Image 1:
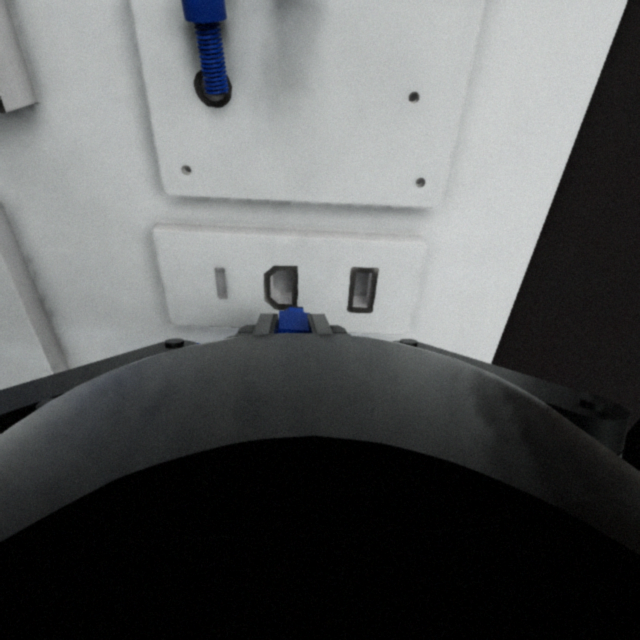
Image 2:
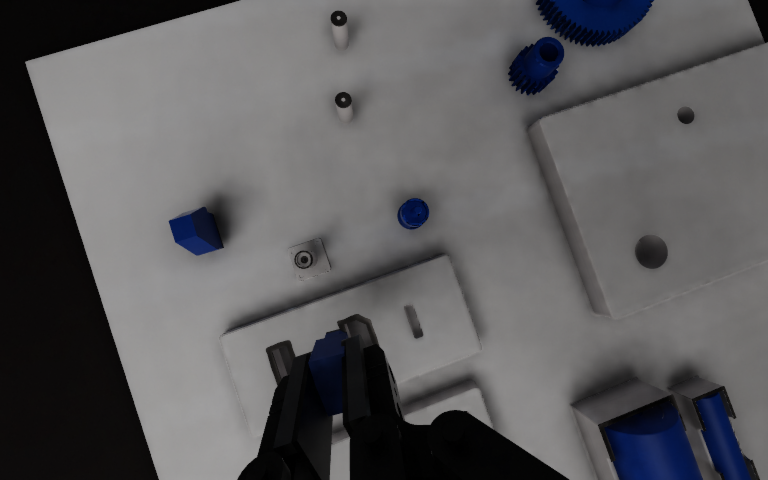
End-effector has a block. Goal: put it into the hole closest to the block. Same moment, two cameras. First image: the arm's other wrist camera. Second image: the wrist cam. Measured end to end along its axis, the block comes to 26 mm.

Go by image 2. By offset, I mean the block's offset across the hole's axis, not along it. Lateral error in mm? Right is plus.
-7.6 mm
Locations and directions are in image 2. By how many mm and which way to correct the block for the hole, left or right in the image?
7.6 mm right
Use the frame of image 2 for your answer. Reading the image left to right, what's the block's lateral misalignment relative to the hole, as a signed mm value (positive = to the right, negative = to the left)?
-7.6 mm
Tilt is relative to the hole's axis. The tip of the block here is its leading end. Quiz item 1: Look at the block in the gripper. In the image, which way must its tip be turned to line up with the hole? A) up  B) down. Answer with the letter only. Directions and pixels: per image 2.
B
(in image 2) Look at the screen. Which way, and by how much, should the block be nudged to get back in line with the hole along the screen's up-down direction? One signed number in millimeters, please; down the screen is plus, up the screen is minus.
+2.0 mm
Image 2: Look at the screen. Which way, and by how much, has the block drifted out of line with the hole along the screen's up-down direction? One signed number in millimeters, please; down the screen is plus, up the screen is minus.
-2.0 mm
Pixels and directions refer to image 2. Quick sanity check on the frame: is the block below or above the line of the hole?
Above
